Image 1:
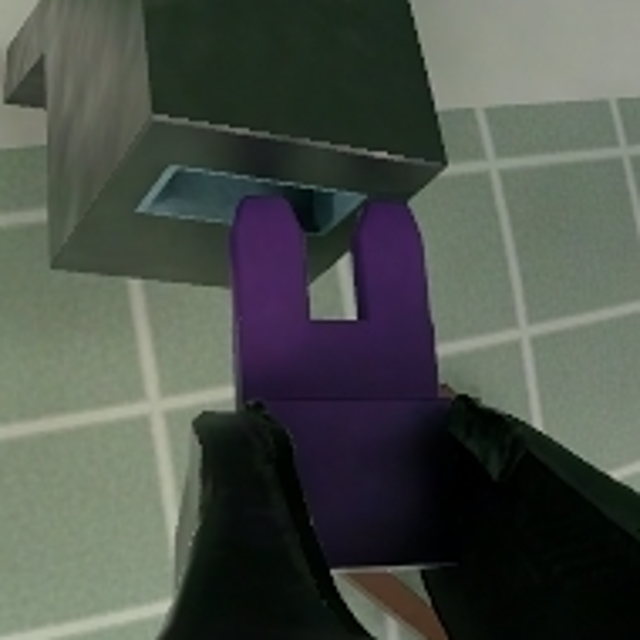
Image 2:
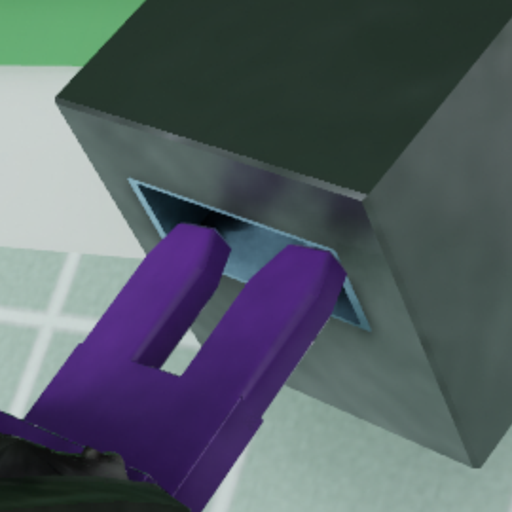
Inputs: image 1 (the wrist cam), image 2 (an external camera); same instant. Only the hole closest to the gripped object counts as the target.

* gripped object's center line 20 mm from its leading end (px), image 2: (144, 408)
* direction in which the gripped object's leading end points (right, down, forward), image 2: [0.56, -0.79, 0.25]
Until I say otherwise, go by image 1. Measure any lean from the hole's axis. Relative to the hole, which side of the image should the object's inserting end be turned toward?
Left
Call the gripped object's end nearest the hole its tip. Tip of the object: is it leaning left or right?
Right.
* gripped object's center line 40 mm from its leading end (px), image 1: (344, 512)
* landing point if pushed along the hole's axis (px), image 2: (275, 227)
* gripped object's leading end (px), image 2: (261, 243)
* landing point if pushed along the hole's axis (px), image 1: (321, 186)
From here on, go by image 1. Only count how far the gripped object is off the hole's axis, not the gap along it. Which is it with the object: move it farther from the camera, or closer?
Move it farther from the camera, 2 mm.
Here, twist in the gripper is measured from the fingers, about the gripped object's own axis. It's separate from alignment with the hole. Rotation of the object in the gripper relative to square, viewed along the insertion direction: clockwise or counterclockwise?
Counterclockwise
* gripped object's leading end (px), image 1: (324, 201)
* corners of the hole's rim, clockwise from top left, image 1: (176, 168), (358, 195), (318, 233), (144, 210)
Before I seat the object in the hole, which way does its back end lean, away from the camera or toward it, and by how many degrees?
Away from the camera, by 5.0 degrees.
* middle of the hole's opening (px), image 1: (252, 203)
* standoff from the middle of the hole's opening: 2 mm
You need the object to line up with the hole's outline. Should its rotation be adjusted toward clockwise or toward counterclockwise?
It should be adjusted toward clockwise.
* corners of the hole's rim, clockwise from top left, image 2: (135, 182), (327, 250), (361, 325), (176, 253)
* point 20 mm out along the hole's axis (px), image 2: (126, 395)
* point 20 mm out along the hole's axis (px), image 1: (266, 344)
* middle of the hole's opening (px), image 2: (245, 252)
